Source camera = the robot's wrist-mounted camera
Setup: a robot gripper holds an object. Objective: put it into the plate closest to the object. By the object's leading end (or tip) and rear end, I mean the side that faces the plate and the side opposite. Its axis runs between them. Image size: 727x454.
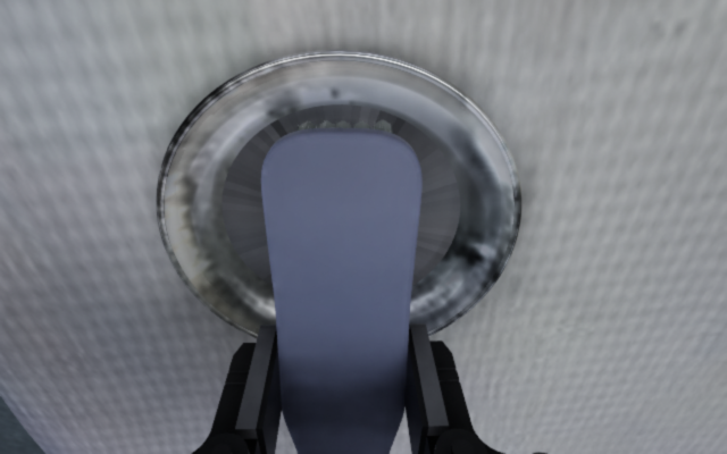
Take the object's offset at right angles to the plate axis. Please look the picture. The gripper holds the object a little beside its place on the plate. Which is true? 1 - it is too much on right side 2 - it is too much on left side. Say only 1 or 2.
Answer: 1
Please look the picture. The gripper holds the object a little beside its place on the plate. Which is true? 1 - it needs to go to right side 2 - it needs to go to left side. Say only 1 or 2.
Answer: 2
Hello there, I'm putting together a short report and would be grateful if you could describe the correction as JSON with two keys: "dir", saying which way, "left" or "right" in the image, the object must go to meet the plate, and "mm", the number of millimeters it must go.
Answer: {"dir": "left", "mm": 1.1}
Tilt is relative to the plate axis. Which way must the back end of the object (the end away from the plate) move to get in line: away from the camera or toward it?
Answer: Away from the camera
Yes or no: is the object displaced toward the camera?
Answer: Yes
